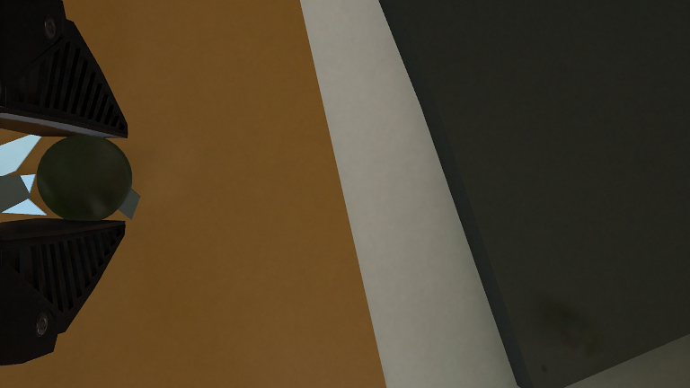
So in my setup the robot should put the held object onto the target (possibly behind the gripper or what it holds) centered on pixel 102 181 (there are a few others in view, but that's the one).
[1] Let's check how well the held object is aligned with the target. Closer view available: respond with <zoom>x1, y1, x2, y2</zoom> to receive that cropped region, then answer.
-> <zoom>30, 120, 170, 260</zoom>
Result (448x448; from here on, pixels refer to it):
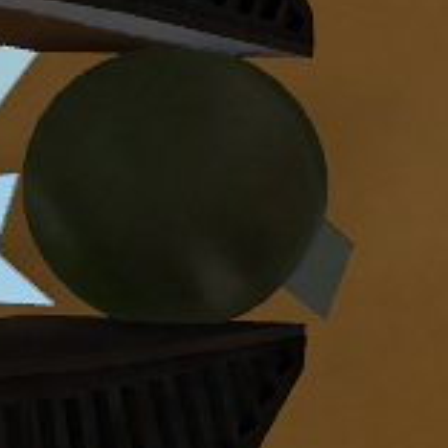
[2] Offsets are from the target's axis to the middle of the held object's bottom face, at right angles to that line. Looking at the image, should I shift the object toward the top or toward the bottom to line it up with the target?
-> Shift it toward the bottom of the image.
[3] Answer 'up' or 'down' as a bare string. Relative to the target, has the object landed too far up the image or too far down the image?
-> up
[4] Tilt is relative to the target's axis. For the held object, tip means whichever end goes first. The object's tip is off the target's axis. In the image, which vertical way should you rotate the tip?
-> Down
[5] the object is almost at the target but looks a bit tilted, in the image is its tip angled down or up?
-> its tip is angled up.
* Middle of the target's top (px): [233, 197]
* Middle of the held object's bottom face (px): [186, 183]
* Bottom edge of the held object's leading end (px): [191, 319]
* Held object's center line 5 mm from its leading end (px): [175, 188]
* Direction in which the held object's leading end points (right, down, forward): [-0.16, -0.13, 0.98]
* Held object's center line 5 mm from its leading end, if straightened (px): [178, 184]
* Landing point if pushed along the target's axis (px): [226, 175]
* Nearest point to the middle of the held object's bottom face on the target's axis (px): [194, 208]
